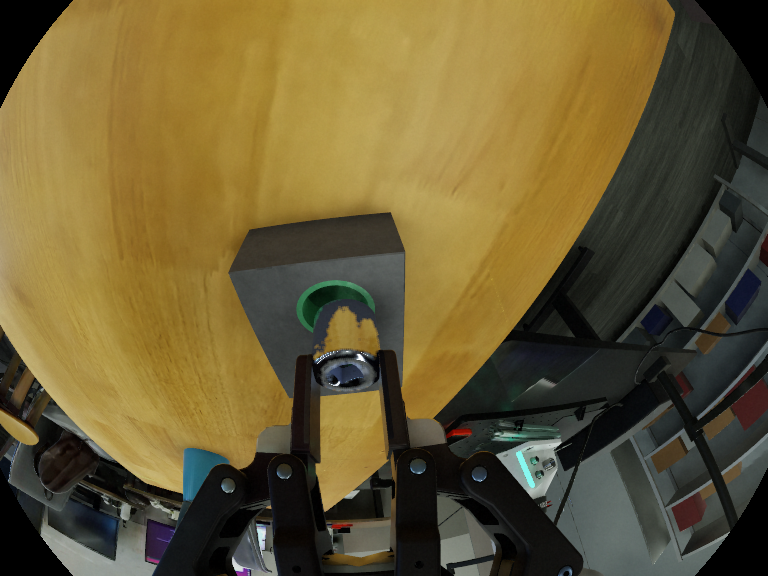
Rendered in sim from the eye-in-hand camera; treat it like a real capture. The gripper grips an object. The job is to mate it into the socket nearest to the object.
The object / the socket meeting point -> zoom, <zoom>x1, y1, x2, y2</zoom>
<zoom>240, 240, 410, 410</zoom>
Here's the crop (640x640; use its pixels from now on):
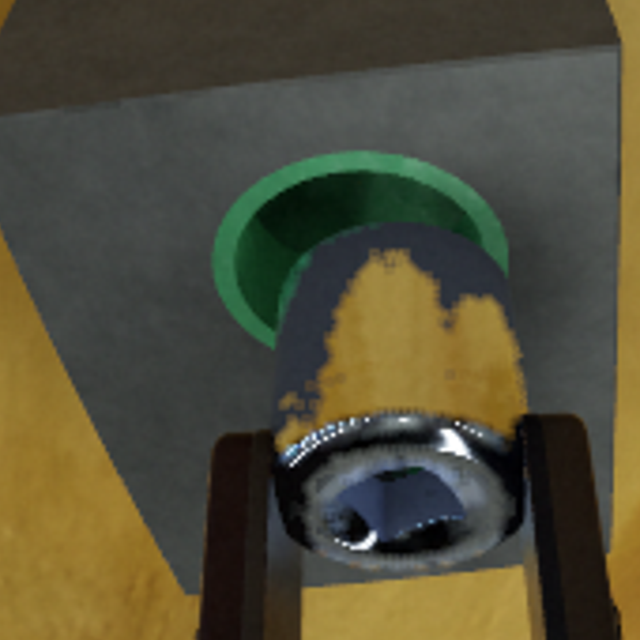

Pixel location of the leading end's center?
(396, 308)

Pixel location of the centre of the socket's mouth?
(360, 270)

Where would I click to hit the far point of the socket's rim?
(365, 355)

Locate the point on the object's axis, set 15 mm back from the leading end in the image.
(398, 408)

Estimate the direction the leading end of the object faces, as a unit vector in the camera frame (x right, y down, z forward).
[-0.11, -0.63, 0.77]

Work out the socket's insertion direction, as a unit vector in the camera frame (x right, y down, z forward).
[-0.13, -0.63, 0.77]

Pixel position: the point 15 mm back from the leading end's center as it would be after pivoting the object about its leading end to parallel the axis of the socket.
(401, 408)

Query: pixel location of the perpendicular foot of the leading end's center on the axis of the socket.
(361, 318)

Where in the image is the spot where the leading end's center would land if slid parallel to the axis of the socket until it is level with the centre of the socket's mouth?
(393, 260)

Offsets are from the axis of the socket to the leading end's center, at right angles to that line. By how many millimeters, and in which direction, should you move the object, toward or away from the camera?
1.5 mm away from the camera

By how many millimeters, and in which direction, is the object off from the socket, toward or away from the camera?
1.5 mm toward the camera

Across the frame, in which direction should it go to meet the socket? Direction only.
left
